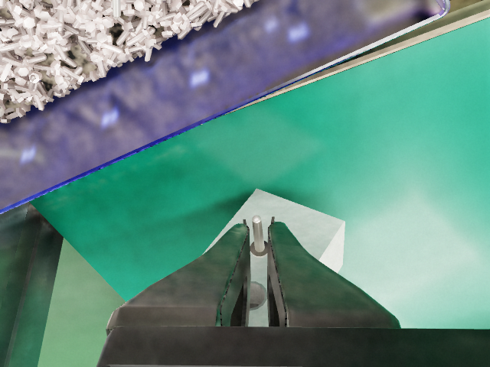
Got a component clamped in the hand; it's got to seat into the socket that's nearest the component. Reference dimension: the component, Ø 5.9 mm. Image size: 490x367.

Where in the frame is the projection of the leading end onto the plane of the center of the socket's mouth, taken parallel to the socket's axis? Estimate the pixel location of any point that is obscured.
(264, 294)
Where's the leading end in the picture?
(260, 251)
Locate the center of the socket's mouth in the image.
(249, 295)
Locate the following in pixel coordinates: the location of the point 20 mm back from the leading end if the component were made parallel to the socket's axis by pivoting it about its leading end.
(255, 206)
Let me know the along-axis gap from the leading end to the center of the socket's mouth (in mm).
22.5 mm
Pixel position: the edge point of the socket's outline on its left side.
(234, 297)
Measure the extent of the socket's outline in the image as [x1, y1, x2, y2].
[234, 283, 264, 308]
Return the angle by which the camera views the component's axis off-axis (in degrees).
29°
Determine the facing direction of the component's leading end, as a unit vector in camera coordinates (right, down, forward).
[0.07, 0.59, 0.81]
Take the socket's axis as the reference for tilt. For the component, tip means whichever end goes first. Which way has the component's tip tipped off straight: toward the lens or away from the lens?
Away from the lens, by 10°.
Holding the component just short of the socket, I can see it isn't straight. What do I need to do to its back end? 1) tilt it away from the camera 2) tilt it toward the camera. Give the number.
1
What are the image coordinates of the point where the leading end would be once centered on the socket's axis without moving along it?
(244, 252)
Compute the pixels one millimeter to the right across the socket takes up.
3.0
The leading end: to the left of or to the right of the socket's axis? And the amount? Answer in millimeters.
right, 4.9 mm
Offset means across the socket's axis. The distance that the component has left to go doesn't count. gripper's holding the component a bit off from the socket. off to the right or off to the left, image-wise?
to the right
